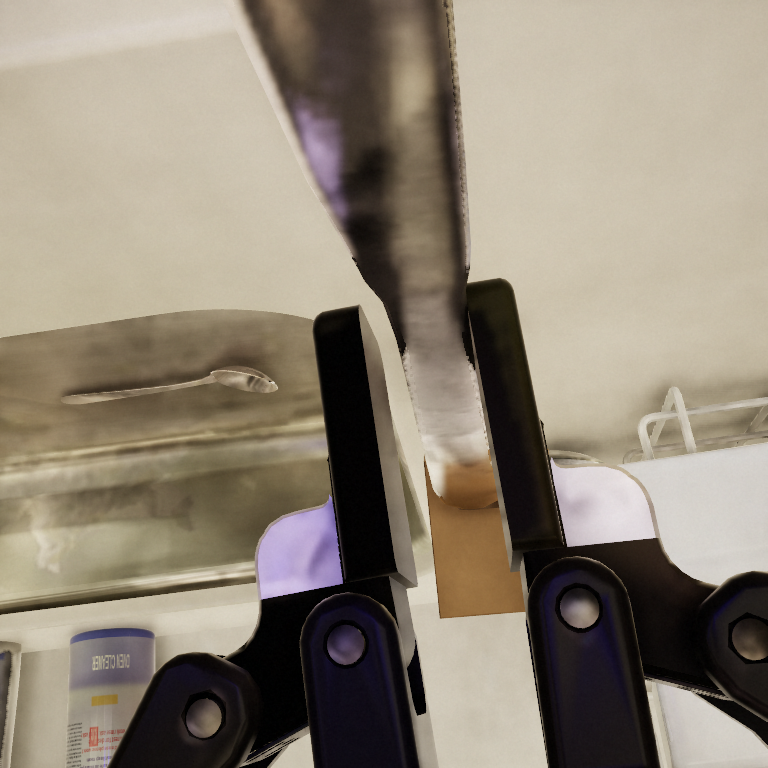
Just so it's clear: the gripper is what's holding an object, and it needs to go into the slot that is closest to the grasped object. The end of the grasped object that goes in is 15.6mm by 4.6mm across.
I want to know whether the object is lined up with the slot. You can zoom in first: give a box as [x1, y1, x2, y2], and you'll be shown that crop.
[300, 400, 660, 760]
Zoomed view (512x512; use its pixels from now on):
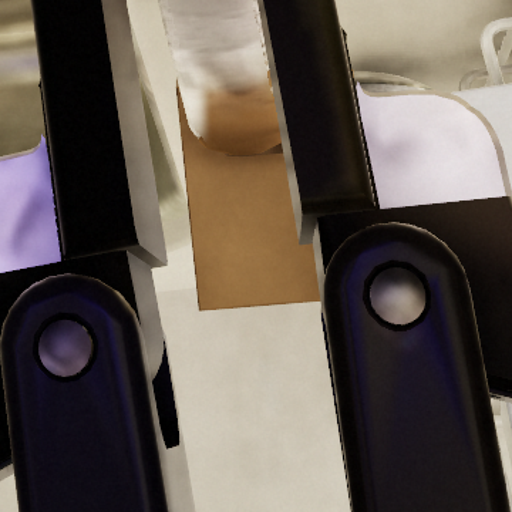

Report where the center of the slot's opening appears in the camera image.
(269, 136)

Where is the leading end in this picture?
(245, 146)

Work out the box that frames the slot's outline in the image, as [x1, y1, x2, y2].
[218, 116, 319, 156]

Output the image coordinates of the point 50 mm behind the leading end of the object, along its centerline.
(223, 53)

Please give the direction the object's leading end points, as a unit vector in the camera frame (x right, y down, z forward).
[0.15, 0.37, 0.92]

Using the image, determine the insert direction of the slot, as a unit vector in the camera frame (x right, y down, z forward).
[0.05, -0.12, 0.99]

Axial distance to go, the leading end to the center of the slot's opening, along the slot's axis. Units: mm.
Can't tell exactly from nearly end-on: about 0 to 12 mm. A side view would help.

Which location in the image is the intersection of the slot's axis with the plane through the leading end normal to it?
(270, 142)

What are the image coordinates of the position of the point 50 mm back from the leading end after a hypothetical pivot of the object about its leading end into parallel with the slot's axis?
(261, 239)

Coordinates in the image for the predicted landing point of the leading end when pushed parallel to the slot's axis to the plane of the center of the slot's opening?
(244, 140)

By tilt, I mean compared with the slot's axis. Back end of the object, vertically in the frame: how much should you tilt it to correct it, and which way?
29°, down

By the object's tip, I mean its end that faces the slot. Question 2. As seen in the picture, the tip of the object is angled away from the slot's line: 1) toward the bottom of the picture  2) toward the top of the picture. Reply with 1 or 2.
1

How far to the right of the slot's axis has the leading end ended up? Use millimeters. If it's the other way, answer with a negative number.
-4

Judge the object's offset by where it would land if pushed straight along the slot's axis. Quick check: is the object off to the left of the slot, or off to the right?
It's off to the left.

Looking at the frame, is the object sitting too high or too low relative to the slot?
Too low

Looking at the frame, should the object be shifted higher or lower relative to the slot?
Higher

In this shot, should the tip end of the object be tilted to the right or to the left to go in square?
It should be tilted to the left.

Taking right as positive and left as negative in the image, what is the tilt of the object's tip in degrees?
6°
